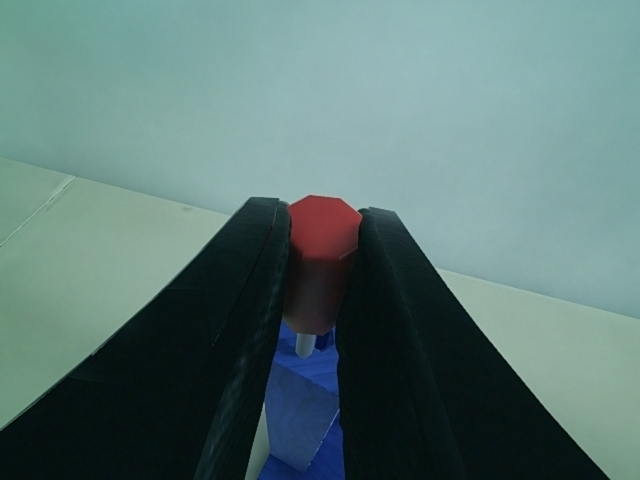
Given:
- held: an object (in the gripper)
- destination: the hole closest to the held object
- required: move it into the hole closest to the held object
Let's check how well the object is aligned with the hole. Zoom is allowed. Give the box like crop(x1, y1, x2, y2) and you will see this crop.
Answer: crop(240, 280, 370, 410)
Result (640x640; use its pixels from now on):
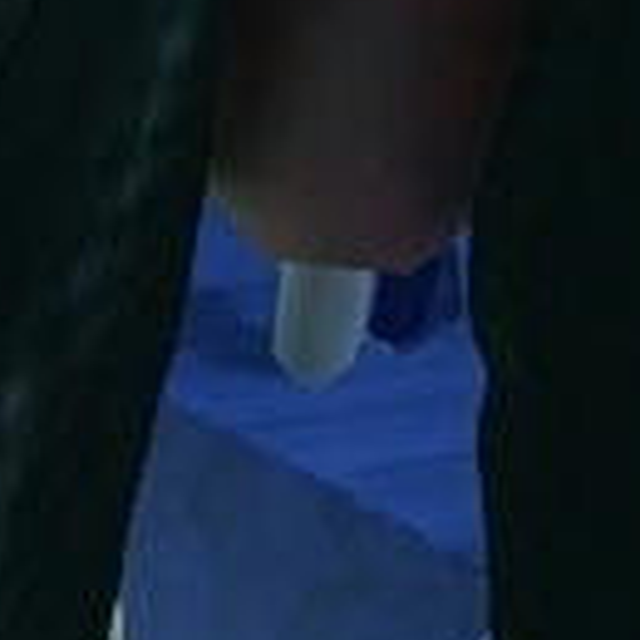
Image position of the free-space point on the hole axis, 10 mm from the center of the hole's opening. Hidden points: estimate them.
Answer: [413, 198]
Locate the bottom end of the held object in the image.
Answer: [311, 365]
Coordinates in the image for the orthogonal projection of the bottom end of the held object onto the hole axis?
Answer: [396, 274]
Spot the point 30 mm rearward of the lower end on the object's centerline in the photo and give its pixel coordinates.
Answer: [360, 45]
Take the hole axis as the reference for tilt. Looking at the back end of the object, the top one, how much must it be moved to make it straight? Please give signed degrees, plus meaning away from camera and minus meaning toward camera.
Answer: -2°
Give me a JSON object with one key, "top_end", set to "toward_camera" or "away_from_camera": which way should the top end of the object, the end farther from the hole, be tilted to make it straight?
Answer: {"top_end": "toward_camera"}
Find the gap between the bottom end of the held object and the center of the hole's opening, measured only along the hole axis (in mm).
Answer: 1 mm
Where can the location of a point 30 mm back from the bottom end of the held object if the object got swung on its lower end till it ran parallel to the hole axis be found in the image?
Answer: [355, 63]
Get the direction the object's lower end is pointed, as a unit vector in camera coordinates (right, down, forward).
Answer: [-0.10, 0.64, 0.76]
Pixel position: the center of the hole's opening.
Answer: [394, 282]
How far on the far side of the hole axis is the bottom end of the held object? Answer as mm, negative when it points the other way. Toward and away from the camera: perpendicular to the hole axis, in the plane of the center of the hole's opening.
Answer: -6
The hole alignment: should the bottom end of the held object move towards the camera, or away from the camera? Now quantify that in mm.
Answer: Away, 6 mm
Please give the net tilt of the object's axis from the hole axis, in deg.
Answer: 2°
